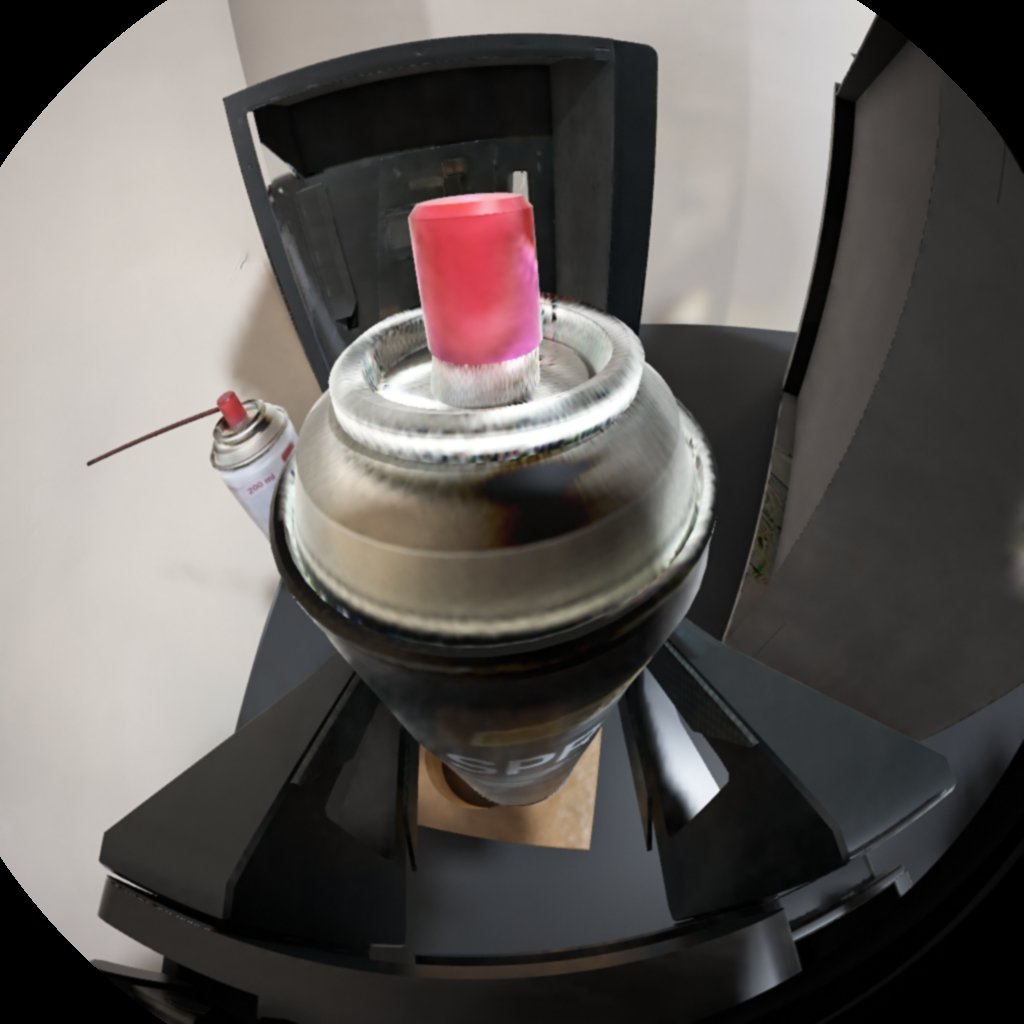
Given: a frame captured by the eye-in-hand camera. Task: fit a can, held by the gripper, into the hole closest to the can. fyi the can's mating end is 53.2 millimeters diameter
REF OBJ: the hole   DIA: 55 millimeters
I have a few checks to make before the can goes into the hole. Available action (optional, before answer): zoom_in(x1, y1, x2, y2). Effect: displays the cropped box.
zoom_in(170, 270, 780, 880)
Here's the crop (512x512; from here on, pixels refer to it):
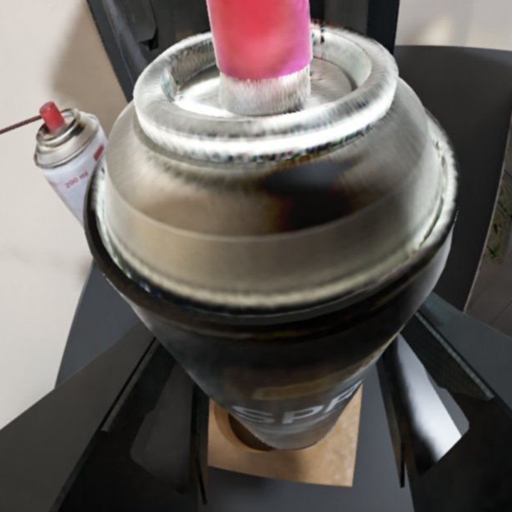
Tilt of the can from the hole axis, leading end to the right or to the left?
Left
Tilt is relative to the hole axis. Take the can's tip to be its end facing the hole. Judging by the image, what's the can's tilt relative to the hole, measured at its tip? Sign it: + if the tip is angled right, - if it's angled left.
-5°
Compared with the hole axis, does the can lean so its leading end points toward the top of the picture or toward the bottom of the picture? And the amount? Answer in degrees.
4° down
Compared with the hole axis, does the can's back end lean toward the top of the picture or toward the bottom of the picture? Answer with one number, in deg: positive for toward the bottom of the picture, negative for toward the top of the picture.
-4
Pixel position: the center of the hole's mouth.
(257, 408)
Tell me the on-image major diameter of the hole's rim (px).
90
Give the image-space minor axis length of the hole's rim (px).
87
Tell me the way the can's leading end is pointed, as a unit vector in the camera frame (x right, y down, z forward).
[0.02, 0.68, 0.73]
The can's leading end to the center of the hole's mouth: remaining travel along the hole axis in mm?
Can't tell exactly from nearly end-on: roughly 8 to 31 mm. A look from the side would help.
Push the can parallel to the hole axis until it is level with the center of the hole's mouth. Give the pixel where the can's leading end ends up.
(295, 406)
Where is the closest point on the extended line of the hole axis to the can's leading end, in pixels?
(248, 403)
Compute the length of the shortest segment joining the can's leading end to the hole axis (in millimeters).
22.6
